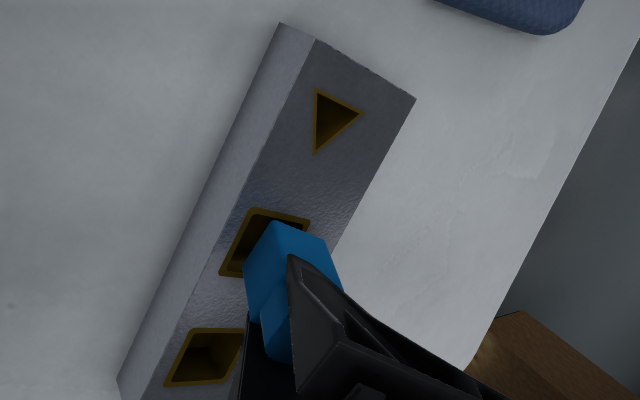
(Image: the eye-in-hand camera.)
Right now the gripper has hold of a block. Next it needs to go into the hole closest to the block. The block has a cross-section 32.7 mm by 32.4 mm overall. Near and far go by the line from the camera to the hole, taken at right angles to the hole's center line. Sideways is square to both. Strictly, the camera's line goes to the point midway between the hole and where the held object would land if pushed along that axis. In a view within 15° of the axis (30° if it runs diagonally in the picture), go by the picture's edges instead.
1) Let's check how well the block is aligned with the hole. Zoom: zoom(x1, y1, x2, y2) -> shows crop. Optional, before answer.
zoom(170, 160, 360, 350)
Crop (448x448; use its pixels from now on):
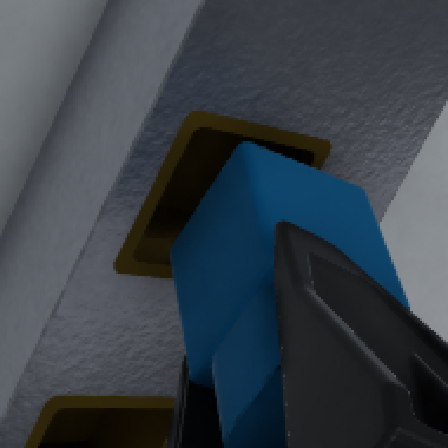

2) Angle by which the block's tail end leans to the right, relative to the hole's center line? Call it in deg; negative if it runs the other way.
-15

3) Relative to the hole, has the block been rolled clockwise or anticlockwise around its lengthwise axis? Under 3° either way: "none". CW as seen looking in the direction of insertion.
none

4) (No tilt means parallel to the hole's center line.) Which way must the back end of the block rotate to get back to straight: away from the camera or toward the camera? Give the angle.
Away from the camera, 11°

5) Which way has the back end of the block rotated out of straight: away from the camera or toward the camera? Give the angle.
Toward the camera, 11°

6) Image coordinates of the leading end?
(268, 222)

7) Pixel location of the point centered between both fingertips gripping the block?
(262, 298)

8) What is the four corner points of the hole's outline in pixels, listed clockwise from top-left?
(196, 125), (317, 152), (252, 275), (129, 260)

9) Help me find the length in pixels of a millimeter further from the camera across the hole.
3.2

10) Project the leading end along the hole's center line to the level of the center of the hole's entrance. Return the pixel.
(246, 195)

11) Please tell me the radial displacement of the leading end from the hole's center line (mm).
4.9 mm
